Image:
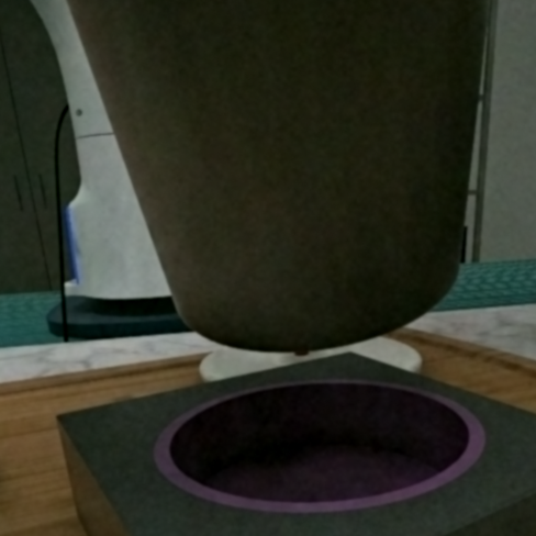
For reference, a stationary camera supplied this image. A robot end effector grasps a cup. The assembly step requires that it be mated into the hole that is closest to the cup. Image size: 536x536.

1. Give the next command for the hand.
Tilt the cup's back end 5° to the right and 18° further from the camera, pivoting on its bottom. Shift the cup 15 mm nearer to the camera. Then slide it straight in.

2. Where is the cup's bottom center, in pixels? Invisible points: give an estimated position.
(316, 280)

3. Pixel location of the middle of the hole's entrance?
(319, 428)

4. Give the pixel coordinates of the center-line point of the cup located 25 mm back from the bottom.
(304, 181)

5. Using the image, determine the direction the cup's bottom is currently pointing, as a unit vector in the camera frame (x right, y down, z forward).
[0.12, 0.77, 0.62]

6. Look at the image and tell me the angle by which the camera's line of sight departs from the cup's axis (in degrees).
64°

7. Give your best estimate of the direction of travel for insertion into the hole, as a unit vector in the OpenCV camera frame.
[0.04, 0.93, 0.36]

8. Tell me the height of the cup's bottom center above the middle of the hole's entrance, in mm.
35 mm

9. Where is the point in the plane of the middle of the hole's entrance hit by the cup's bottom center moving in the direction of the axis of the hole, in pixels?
(320, 407)
